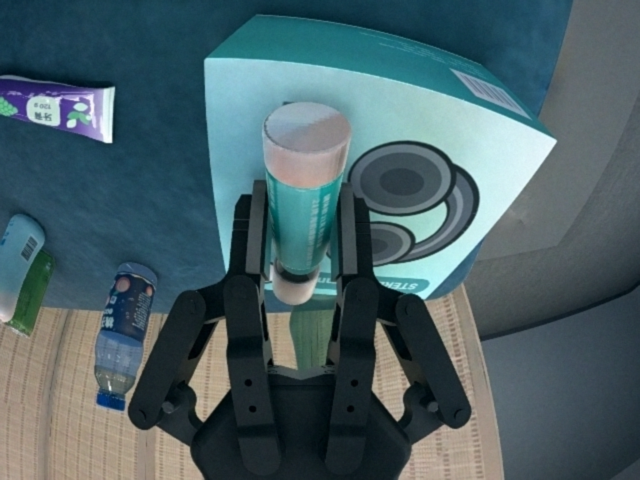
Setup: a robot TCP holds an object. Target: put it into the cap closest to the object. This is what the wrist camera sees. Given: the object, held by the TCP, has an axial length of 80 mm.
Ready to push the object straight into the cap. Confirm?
Not yet. Tilt the object's back end 4° right and 8° to the far side, pivoting on its leading end. Shift the object 0.5 mm left and 2.4 mm to the far side. Then guide it straight in.
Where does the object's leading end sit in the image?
[299, 256]
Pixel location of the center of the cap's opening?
[297, 264]
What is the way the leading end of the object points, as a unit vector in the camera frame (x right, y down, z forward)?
[-0.08, 0.51, 0.86]
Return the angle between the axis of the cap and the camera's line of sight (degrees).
33°
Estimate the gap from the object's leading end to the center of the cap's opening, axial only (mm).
12.0 mm
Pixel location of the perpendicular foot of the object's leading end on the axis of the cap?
[299, 252]
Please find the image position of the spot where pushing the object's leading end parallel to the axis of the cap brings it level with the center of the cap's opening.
[297, 268]
